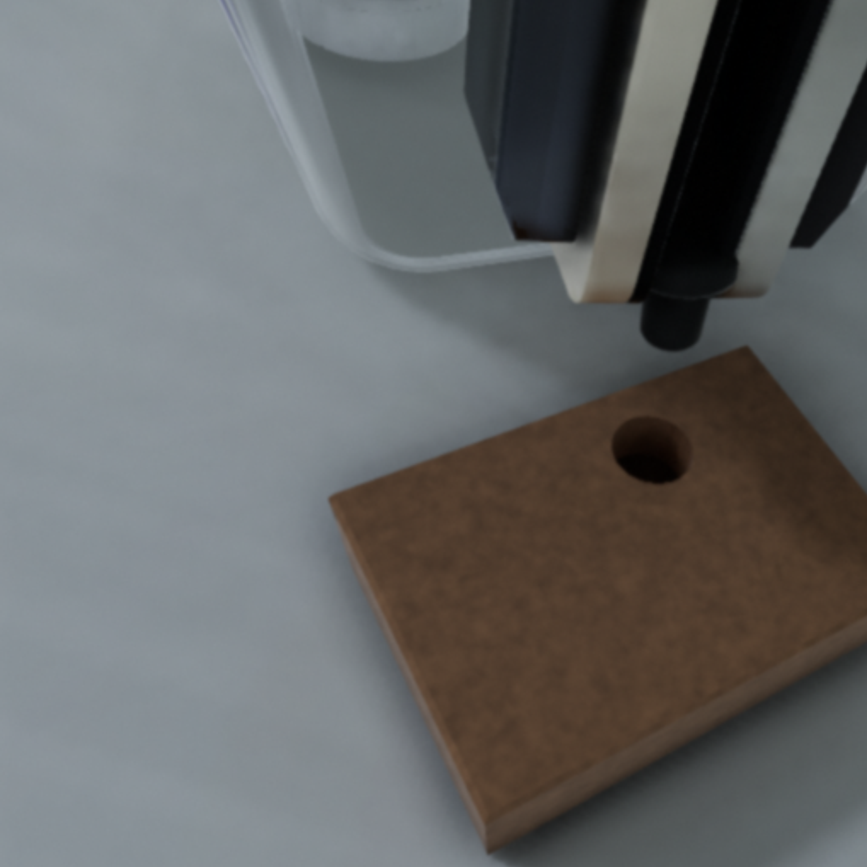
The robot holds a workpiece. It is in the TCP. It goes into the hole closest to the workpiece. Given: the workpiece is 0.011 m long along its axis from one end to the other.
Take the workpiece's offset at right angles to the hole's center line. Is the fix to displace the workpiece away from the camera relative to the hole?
No

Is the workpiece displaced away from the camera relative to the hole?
Yes

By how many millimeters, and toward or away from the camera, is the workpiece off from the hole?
4.7 mm away from the camera.

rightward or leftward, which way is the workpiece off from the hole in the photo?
leftward

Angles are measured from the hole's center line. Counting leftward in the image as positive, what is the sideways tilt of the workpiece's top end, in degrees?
4°

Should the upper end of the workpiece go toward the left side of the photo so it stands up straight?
No

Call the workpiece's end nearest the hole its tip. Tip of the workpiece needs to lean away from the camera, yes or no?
Yes

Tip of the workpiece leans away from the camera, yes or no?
No
